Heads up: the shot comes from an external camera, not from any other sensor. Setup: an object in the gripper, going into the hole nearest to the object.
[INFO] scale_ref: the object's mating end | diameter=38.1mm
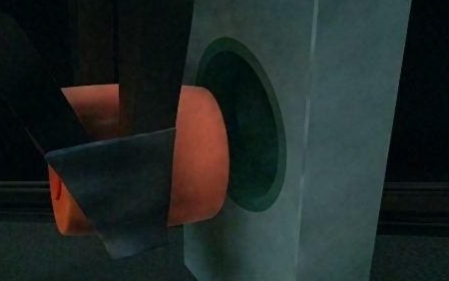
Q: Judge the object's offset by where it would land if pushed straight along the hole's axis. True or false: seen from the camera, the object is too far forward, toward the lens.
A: False
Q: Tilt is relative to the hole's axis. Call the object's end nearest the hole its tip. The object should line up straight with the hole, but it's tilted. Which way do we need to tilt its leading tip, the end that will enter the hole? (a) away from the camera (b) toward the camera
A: a
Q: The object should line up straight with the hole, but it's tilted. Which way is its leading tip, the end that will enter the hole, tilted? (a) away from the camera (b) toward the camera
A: b
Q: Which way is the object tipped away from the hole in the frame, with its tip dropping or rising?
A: dropping
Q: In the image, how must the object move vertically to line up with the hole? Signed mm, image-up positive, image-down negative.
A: +5 mm
